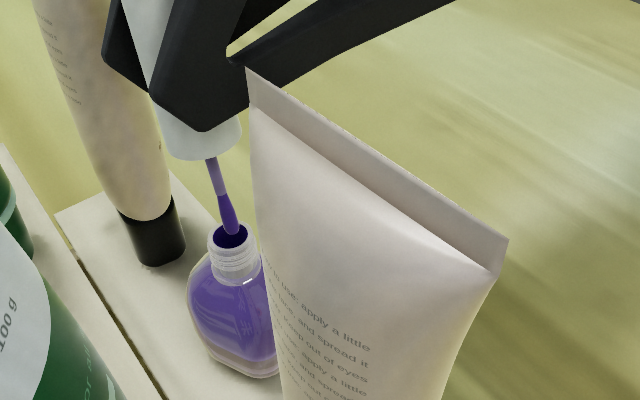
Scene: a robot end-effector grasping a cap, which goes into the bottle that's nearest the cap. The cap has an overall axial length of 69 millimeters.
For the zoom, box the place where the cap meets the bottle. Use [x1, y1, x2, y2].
[140, 120, 320, 300]
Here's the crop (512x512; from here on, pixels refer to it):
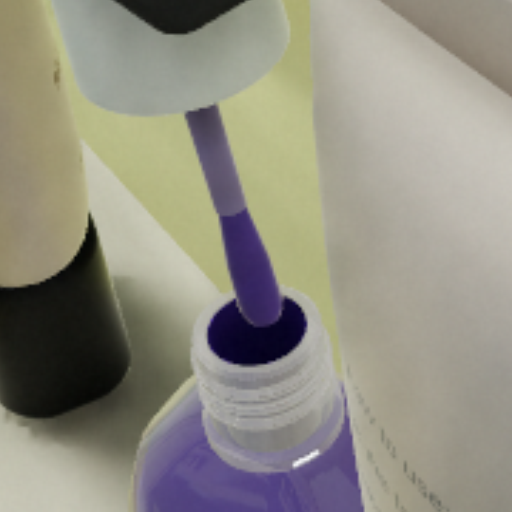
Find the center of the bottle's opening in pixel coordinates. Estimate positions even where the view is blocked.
(256, 327)
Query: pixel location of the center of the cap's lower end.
(265, 316)
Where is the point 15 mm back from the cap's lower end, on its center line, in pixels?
(223, 182)
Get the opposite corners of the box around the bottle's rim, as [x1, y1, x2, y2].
[207, 292, 305, 364]
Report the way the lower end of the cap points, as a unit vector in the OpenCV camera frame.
[0.14, 0.78, 0.61]
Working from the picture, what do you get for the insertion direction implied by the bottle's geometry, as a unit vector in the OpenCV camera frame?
[0.03, 0.72, 0.70]
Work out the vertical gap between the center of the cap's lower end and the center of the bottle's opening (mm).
4.0
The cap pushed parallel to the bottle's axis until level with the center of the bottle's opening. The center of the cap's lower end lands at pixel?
(271, 346)
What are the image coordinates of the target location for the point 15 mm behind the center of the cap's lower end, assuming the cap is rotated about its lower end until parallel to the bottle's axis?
(240, 194)
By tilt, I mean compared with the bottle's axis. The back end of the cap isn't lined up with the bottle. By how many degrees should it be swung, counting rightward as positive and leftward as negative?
+4°
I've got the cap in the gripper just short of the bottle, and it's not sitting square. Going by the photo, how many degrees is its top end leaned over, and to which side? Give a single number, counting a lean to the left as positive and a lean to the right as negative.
4°
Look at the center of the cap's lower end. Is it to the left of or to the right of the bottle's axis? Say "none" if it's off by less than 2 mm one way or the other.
none
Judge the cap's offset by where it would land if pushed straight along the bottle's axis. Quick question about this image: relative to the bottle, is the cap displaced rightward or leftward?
It's displaced rightward.
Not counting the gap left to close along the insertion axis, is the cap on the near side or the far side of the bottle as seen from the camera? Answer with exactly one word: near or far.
near
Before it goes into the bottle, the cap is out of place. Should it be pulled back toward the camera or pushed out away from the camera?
Pushed out
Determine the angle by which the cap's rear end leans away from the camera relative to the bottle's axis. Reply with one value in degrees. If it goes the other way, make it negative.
+8
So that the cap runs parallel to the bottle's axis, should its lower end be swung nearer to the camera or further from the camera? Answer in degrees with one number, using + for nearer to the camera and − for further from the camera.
-8
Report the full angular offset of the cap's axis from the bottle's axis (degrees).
9
